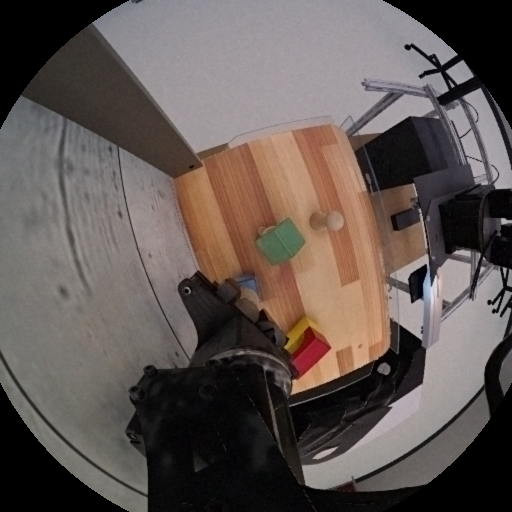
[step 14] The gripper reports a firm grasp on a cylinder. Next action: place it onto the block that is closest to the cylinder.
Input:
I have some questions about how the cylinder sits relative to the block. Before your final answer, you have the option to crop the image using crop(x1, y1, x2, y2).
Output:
crop(180, 240, 280, 340)
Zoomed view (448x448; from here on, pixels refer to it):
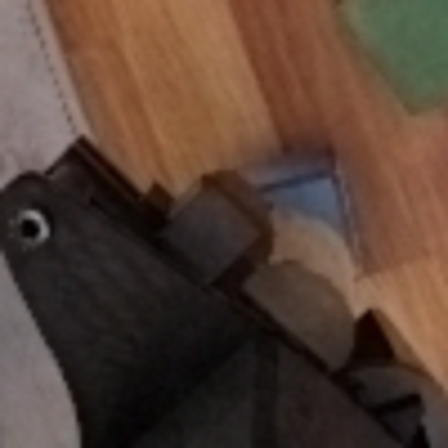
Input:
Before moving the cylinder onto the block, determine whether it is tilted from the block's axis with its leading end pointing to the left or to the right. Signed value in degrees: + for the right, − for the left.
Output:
2
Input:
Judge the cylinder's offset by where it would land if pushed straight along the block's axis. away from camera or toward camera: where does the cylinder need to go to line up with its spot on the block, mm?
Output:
away from camera, 3.5 mm
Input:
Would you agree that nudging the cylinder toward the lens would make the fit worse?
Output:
Yes
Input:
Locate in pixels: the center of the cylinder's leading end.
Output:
[284, 272]
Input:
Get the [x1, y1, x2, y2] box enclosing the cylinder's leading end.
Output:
[216, 208, 352, 333]
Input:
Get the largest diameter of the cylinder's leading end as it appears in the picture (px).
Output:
137
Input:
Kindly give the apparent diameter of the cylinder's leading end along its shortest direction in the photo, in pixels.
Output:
124
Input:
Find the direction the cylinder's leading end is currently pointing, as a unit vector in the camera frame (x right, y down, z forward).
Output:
[0.00, -0.16, 0.99]
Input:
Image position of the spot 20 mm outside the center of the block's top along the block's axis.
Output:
[292, 268]
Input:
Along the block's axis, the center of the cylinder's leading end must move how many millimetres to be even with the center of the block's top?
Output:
Unclear at this size: about 27 to 50 mm. A closer look would help.
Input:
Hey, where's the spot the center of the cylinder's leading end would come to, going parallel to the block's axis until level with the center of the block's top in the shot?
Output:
[288, 225]
